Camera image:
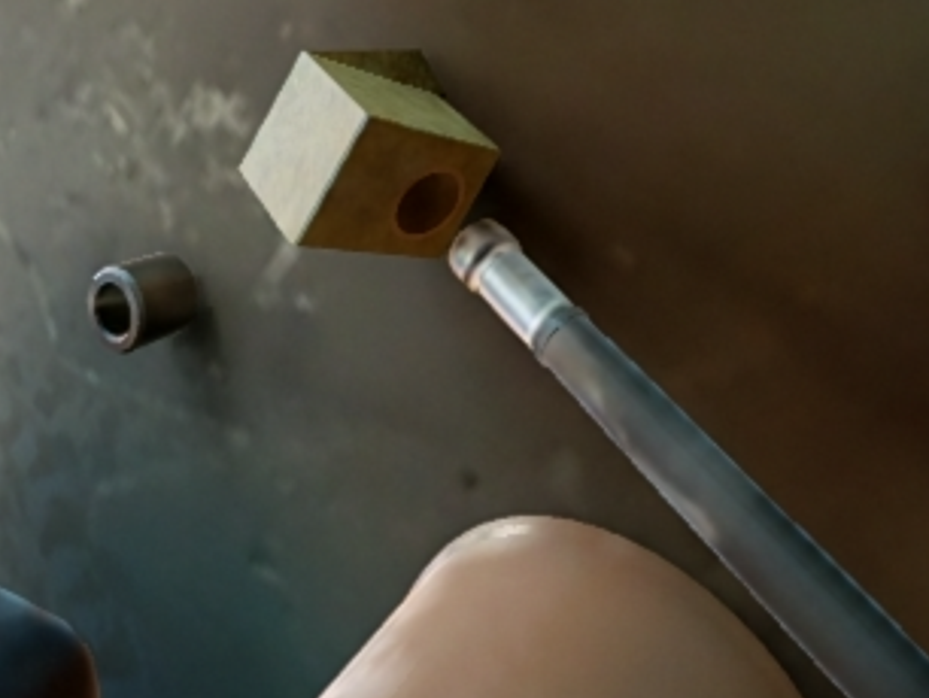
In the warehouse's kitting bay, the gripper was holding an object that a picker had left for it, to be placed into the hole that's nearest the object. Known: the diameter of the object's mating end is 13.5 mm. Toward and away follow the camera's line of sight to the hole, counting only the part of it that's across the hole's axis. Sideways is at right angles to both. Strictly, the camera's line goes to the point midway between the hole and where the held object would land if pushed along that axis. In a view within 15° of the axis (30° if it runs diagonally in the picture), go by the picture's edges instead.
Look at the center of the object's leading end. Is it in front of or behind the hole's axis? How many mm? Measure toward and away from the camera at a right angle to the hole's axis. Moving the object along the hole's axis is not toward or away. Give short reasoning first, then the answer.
Leading end at (471, 242), hole at (428, 203)
Gap along the axis ≈ 9.9 mm
Pushed straight in, it lands at (447, 216)
Its miss has a component of 21.8 px away from the viewer
Scale that way ≈ 2.94 px/mm
Offset = 21.8 / 2.94 = 7.4 mm
Answer: 7.4 mm behind
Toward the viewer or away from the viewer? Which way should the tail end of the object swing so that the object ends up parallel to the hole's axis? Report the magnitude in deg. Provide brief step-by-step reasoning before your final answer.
Leading end at (471, 242)
50 mm back along its center line: (634, 411)
If it were straight, that would be at (634, 410)
The difference has a component of 1.1 px away from the viewer
At about 2.12 px/mm, that's 1.1 / 2.12 = 0.5 mm
Its tail end leans asin(0.5 / 50) = 1° that way, so its leading end points toward the viewer
Answer: 1° toward
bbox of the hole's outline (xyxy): [395, 171, 460, 234]
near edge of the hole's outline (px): (411, 185)
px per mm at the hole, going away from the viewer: 3.0
